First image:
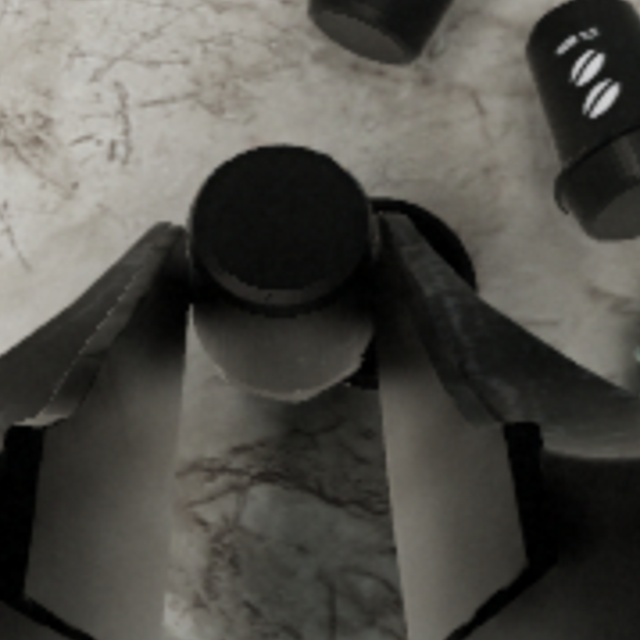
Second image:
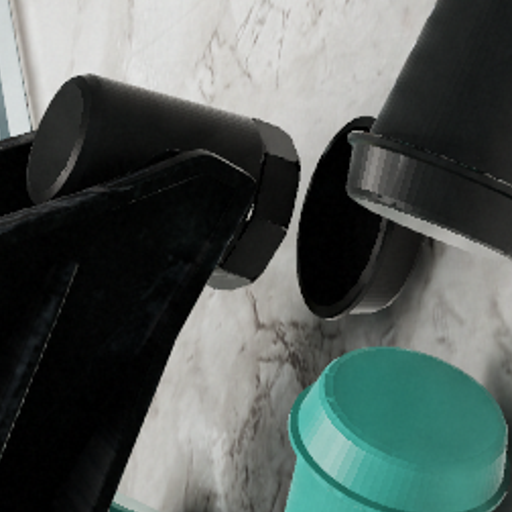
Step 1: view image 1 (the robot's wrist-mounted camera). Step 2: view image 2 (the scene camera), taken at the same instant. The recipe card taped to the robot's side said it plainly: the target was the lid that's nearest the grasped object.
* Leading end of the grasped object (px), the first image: (285, 317)
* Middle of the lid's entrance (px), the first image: (380, 290)
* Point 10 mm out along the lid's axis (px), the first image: (385, 275)
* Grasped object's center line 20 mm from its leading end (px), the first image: (283, 275)
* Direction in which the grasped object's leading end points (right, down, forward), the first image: [-0.02, 0.44, 0.90]
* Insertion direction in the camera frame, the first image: [-0.03, 0.35, 0.94]
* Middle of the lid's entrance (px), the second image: (341, 216)
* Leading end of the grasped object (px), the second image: (257, 211)
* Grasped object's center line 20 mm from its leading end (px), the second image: (160, 176)
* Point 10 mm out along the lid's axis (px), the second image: (291, 203)
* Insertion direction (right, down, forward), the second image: [0.87, 0.21, 0.44]
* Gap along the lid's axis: 8 mm
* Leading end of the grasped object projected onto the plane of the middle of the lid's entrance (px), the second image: (296, 220)
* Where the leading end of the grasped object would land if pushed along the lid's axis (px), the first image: (286, 326)
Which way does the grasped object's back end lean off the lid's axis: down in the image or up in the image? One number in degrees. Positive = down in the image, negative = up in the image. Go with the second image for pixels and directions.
-6
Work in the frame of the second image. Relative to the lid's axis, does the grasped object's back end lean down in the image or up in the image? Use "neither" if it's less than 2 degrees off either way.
Up
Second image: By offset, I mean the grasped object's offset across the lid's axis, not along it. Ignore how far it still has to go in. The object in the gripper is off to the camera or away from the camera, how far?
Away from the camera, 18 mm.
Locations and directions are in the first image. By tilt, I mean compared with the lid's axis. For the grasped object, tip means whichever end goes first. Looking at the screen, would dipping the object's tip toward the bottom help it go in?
No
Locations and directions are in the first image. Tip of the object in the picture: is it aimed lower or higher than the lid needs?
lower
